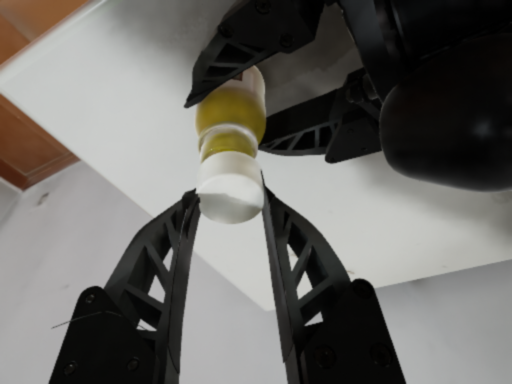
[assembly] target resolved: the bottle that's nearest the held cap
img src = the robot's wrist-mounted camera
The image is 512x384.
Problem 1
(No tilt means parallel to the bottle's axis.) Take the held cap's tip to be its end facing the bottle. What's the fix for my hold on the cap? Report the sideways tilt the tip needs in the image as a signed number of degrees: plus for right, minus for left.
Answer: 3°
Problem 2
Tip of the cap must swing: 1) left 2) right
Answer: 2
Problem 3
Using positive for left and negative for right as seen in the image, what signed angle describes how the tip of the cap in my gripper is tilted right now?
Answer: 3°
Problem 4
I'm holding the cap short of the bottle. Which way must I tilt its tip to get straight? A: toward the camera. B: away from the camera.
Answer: A
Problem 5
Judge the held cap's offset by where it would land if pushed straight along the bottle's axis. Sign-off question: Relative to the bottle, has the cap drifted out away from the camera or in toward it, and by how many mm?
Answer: In toward the camera, 3.0 mm
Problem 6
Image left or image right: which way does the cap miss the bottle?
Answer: Image right
